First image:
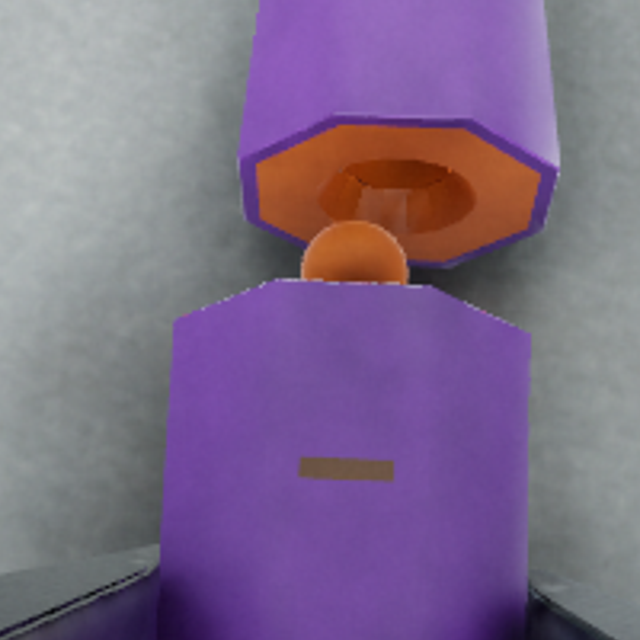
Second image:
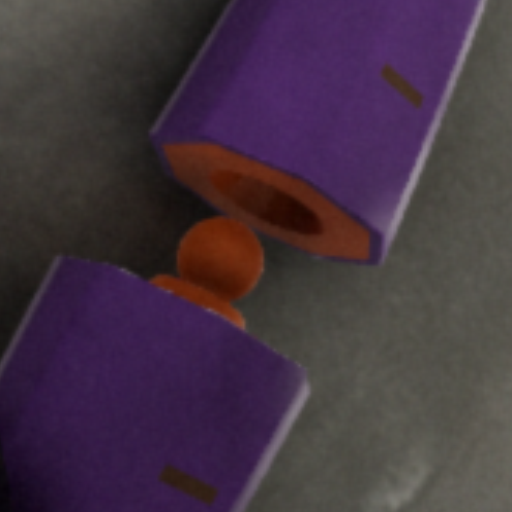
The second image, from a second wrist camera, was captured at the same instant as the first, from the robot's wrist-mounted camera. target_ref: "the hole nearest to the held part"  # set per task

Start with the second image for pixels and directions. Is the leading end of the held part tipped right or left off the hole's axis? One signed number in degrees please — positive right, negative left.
-1

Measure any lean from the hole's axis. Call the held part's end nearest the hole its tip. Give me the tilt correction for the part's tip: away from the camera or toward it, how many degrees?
Toward the camera, 2°

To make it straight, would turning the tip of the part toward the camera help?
Yes

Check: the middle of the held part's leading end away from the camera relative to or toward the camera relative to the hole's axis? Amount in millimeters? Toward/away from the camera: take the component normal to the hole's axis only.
toward, 4.8 mm
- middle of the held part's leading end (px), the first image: [356, 227]
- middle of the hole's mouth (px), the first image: [396, 197]
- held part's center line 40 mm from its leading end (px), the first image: [342, 594]
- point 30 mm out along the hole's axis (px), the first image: [391, 457]
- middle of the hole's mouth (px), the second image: [267, 202]
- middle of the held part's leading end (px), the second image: [239, 223]
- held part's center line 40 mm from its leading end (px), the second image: [90, 500]
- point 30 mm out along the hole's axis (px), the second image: [160, 400]
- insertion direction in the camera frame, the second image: [0.48, -0.81, 0.33]
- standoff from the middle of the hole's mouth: 5.4 mm
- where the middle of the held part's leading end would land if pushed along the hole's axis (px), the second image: [258, 187]
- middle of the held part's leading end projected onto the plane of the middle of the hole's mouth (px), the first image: [357, 182]

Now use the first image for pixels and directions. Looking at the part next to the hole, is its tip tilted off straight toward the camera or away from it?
Its tip is tilted off away from the camera.

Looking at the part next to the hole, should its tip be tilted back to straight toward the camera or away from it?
Its tip should be tilted back toward the camera.
